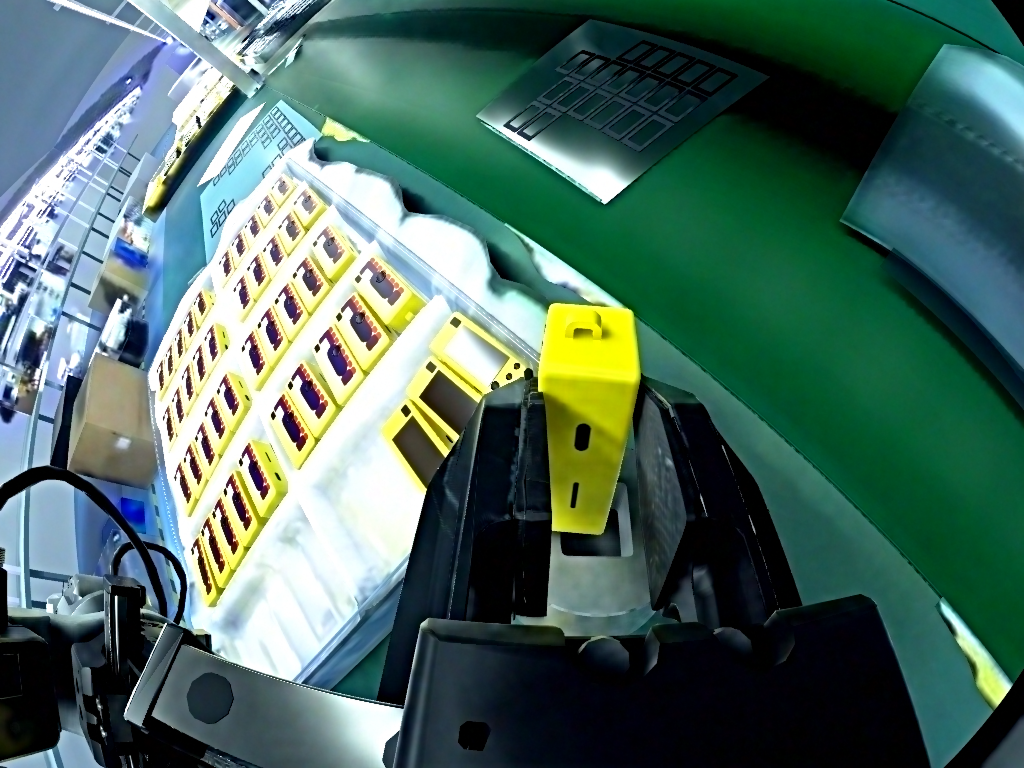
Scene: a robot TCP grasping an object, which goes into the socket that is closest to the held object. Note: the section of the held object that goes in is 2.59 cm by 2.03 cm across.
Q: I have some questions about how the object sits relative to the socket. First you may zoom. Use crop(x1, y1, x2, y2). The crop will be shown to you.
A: crop(370, 280, 810, 720)
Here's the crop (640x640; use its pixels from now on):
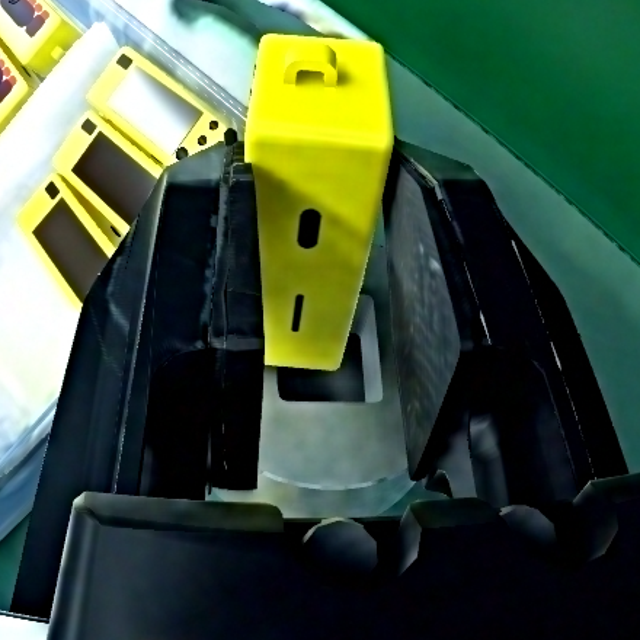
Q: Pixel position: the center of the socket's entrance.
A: x=328, y=344
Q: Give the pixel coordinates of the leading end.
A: x=293, y=318
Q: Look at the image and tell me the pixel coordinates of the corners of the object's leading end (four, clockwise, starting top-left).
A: x=252, y=267, x=341, y=275, x=338, y=374, x=239, y=365
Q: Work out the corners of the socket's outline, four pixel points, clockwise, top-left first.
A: x=277, y=291, x=372, y=294, x=383, y=402, x=276, y=400
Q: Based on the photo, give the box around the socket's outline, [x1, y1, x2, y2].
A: [276, 291, 383, 402]
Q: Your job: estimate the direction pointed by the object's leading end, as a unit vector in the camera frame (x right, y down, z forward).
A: [0.03, 0.75, 0.66]
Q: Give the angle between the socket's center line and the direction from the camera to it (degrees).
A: 33
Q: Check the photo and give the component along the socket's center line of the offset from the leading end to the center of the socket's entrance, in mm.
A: 1.4
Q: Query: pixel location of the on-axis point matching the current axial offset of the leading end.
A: x=329, y=341
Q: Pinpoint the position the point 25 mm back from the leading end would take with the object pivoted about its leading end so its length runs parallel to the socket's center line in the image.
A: x=307, y=241
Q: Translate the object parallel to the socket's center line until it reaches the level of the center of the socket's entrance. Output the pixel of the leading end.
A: x=293, y=322
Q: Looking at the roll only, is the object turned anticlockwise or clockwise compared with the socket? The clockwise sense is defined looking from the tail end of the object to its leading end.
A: clockwise
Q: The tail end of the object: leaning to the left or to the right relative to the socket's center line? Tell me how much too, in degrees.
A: 1 deg left
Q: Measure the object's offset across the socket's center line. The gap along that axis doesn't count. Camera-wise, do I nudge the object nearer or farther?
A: nearer
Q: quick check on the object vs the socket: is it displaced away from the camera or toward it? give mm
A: away from the camera, 3.8 mm
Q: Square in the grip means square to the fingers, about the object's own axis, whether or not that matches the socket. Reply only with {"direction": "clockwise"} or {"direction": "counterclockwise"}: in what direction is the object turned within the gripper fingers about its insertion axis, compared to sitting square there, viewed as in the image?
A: {"direction": "clockwise"}
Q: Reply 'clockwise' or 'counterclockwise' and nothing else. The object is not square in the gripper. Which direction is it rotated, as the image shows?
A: clockwise
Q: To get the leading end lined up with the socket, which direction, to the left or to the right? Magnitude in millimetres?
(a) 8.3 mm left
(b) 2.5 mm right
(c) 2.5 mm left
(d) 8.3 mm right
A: d
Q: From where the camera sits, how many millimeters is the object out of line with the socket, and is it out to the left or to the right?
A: 8.3 mm, to the left
